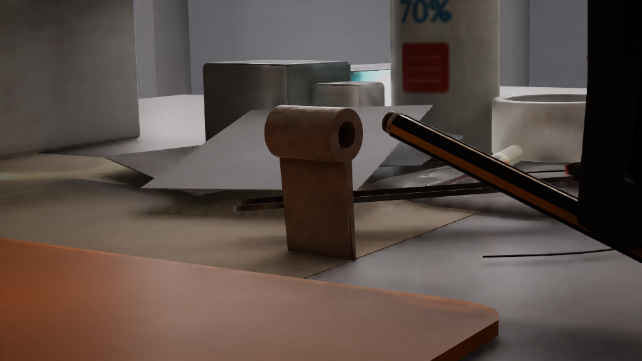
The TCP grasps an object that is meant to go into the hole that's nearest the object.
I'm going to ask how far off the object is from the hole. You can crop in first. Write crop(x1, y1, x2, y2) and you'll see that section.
crop(310, 50, 480, 220)
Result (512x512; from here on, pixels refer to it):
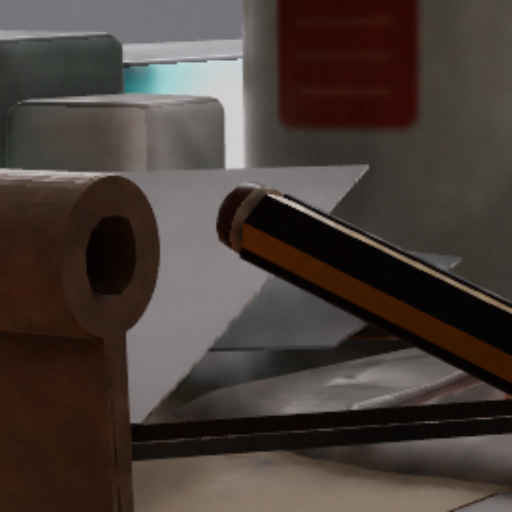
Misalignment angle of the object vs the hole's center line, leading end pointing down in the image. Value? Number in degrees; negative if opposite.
-19
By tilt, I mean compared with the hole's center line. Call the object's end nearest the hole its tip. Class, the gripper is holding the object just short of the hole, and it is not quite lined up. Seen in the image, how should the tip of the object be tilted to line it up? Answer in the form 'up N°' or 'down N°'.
down 19°
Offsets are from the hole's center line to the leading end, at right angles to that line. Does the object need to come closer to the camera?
Yes.
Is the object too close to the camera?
No.
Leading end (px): (232, 210)
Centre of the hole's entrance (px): (111, 257)
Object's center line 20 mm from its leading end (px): (399, 293)
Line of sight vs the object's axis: 55 deg
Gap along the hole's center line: 13.2 mm
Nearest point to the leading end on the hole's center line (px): (225, 264)
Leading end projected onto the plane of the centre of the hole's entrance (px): (118, 204)
